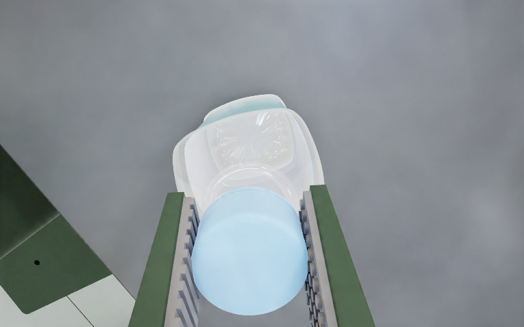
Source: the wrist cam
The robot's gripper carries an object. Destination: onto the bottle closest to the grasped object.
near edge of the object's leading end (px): (250, 185)
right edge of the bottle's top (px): (299, 209)
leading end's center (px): (250, 233)
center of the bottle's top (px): (250, 209)
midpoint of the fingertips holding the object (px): (249, 221)
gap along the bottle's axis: 13.9 mm
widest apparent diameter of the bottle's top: 98 px
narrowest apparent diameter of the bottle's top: 90 px
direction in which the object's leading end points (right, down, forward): [-0.03, -0.30, 0.95]
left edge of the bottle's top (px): (201, 209)
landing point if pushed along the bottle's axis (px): (250, 215)
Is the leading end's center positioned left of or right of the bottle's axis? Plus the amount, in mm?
0.1 mm left
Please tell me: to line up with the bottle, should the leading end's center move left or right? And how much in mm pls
0.1 mm right
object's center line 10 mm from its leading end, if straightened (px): (250, 248)
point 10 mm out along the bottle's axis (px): (250, 221)
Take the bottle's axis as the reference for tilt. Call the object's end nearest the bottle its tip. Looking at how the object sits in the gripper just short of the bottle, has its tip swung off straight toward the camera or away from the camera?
Its tip has swung 3° toward the camera.
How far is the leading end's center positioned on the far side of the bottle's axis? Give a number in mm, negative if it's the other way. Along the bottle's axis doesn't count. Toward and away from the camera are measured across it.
2.3
